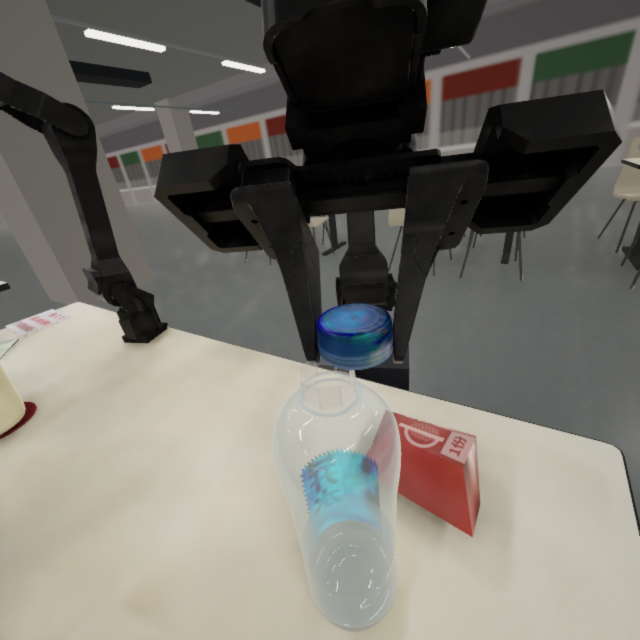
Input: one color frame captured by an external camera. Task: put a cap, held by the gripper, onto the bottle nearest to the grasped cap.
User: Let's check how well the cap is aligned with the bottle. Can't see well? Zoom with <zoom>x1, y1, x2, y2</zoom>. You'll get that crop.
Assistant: <zoom>250, 270, 440, 460</zoom>
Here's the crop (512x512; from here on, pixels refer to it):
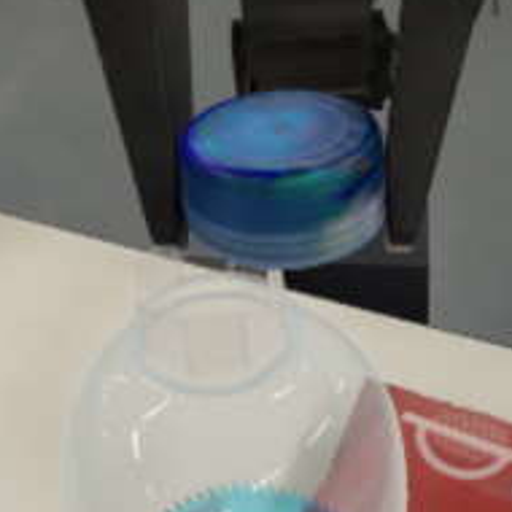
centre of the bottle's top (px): [204, 271]
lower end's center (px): [284, 211]
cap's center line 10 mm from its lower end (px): [280, 158]
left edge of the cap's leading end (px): [186, 221]
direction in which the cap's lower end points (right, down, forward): [0.12, 0.89, 0.45]
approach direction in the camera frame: [0.11, 0.88, 0.46]
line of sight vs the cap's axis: 57°
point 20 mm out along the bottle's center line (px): [192, 172]
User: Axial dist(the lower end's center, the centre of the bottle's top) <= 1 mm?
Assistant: no
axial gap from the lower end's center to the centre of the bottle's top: 12.3 mm
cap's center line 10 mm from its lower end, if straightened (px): [280, 158]
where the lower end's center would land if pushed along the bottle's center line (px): [288, 272]
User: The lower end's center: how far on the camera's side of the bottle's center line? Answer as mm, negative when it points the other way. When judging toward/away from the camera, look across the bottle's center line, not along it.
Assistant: 2.4
